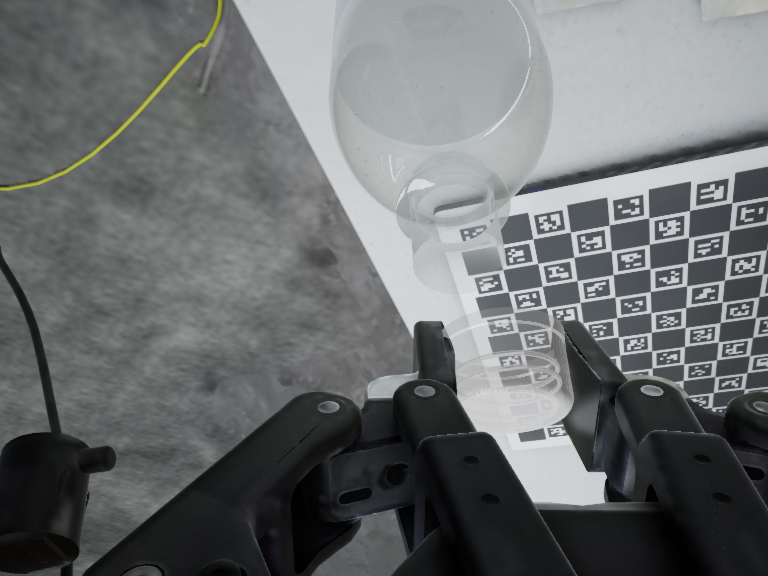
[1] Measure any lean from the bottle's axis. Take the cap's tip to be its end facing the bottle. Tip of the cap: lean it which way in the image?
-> Left
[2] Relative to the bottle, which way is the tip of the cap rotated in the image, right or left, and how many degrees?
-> Right, 2 degrees
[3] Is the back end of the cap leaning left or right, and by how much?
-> Left, 2°
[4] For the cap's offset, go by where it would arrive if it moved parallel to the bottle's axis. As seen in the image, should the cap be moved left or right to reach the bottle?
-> Left
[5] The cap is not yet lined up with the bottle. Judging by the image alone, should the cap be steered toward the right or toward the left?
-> Toward the left
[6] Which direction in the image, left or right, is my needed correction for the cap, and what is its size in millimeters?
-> Left, 7.4 mm
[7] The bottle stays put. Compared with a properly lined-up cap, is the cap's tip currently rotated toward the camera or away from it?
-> The tip is rotated 10° toward the camera.
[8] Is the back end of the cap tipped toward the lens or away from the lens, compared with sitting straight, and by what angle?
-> Away from the lens, 10°
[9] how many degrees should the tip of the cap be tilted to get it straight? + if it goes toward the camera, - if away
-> -10°
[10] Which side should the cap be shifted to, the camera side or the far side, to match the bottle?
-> The camera side, 12.8 mm.
